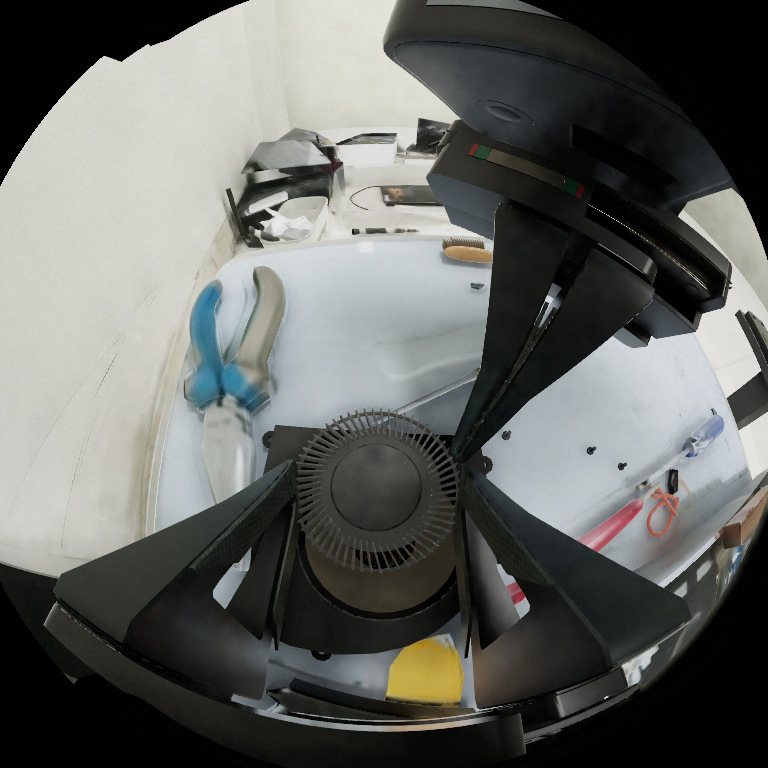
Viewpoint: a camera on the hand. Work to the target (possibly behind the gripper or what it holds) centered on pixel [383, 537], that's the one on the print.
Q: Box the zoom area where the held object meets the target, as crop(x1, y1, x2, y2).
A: crop(170, 280, 600, 710)
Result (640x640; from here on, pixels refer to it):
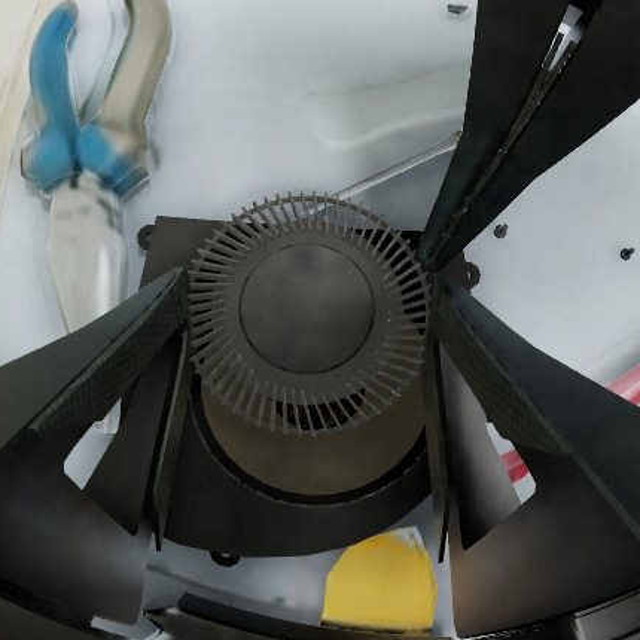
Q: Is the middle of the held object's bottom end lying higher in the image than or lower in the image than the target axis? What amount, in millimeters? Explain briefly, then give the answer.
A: Leading end at [307, 310], target at [317, 383]
Gap along the axis ≈ 2.7 mm
Pushed straight in, it lands at [307, 312]
Its miss has a component of 71.5 px toward the top of the picture
Scale that way ≈ 4.09 px/mm
Offset = 71.5 / 4.09 = 17.5 mm
=> higher, 17.5 mm
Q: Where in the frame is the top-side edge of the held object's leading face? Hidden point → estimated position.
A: [308, 197]
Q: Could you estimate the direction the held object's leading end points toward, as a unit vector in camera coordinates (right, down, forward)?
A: [-0.01, 0.50, 0.87]
